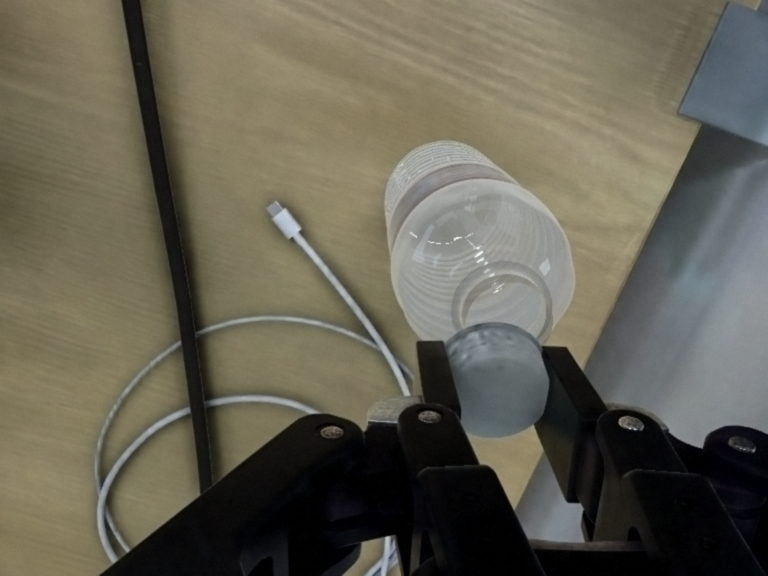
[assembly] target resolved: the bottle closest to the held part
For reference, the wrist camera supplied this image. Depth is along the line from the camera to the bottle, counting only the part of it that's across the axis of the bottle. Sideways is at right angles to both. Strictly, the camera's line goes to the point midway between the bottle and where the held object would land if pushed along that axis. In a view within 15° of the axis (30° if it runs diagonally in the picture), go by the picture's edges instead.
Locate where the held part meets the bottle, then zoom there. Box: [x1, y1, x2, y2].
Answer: [350, 230, 620, 500]
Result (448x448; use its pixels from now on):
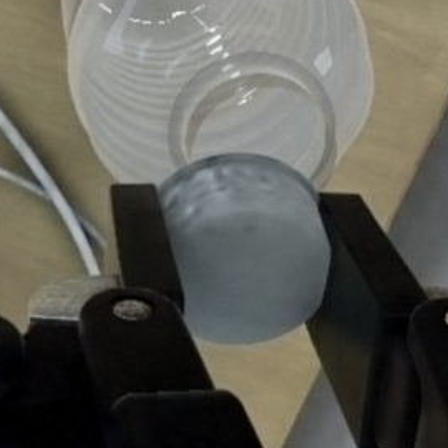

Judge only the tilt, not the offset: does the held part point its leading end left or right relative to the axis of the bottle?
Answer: right

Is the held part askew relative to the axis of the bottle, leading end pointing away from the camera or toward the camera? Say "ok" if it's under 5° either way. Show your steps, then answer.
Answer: If it were straight, the held part would be seen about 28° from end-on
It's seen about 37° from end-on
Its rear end leans 37 - 28 = 9° away from the camera, so its leading end points toward the camera
So: toward

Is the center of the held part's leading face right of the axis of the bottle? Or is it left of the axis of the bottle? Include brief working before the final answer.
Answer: Leading end at [231, 230], bottle at [255, 140]
Gap along the axis ≈ 28.7 mm
Pushed straight on, it lands at [203, 160]
Its miss has a component of 55.0 px left
Scale that way ≈ 5.62 px/mm
Offset = 55.0 / 5.62 = 9.8 mm
So: left

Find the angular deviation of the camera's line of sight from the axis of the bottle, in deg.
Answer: 24°
